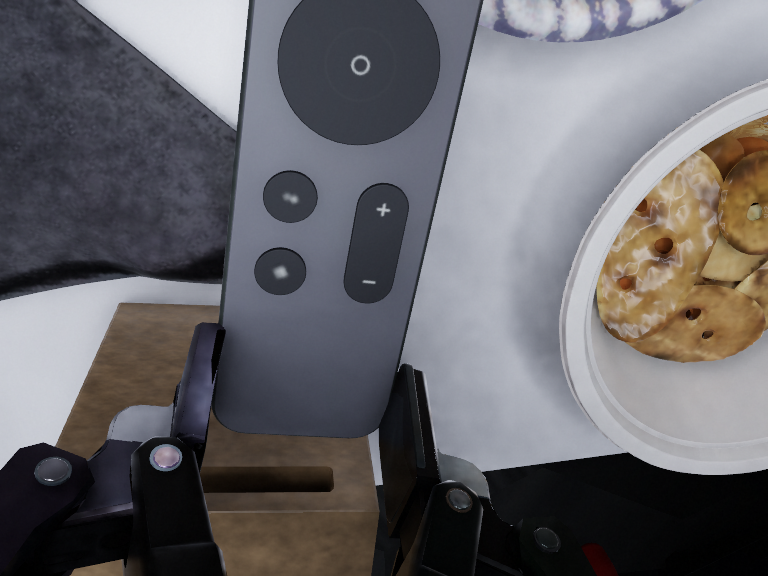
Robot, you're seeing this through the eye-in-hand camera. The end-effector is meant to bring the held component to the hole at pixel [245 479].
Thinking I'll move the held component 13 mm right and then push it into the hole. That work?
Not yet. That move goes the wrong way. Tilt the held component's tail end 5° left, pivoting on its leading end. Move the held component 13 mm left. Then push it straight in.

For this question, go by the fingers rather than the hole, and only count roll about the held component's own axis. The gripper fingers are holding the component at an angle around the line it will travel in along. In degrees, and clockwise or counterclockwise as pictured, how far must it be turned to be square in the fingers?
2 degrees, clockwise

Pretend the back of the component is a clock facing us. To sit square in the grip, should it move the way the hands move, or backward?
It should move the way the hands move, 2°.

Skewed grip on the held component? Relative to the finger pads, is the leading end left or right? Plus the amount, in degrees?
Right, 6°

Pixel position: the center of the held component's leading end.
[295, 429]

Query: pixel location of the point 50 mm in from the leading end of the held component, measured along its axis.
[322, 265]

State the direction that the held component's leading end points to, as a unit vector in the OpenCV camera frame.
[-0.18, 0.88, 0.44]

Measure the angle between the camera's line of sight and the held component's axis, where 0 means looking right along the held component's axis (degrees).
52°

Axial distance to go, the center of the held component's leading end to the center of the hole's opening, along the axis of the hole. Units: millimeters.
17 mm

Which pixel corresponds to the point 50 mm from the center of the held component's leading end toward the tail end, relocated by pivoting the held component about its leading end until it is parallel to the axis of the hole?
[305, 263]

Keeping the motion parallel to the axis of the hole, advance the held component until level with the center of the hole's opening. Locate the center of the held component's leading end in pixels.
[293, 478]
